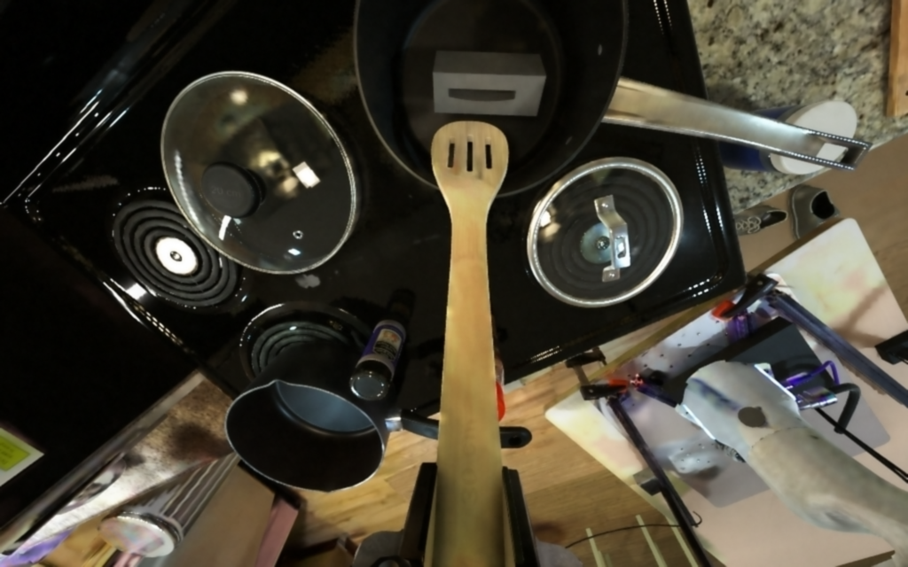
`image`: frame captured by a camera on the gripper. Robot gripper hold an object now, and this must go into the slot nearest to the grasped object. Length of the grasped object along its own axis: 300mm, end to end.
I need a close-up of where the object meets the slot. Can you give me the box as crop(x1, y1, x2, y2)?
crop(310, 40, 610, 340)
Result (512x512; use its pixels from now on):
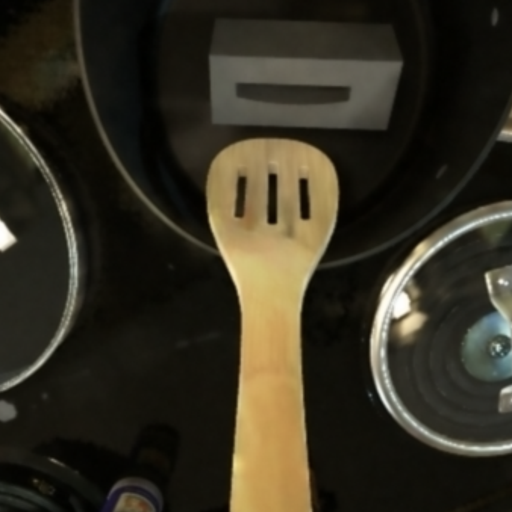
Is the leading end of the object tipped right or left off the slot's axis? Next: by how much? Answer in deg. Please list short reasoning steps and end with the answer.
Leading end at (273, 143)
50 mm back along its center line: (273, 202)
If it were straight, that would be at (273, 203)
The difference has a component of 0.0 px right
At about 2.3 px/mm, that's 0.0 / 2.3 = 0.0 mm
Its tail end leans asin(0.0 / 50) = 0° that way
Answer: 0°
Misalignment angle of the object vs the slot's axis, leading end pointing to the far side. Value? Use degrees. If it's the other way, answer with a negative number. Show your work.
If it were straight, the object would be seen about 28° from end-on
It's seen about 27° from end-on
Its tail end leans 28 - 27 = 1° to the near side, so its leading end points to the far side
Answer: +1
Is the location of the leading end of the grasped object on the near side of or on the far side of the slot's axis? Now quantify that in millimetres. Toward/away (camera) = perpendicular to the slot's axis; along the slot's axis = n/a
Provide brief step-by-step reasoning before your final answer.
Leading end at (273, 143), slot at (292, 94)
Gap along the axis ≈ 12.8 mm
Pushed straight in, it lands at (273, 129)
Its miss has a component of 33.9 px to the far side
Scale that way ≈ 2.14 px/mm
Offset = 33.9 / 2.14 = 15.8 mm
Answer: Far side, 15.8 mm
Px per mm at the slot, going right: 2.1
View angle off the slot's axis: 24°
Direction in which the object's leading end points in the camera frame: [0.04, -0.83, 0.56]
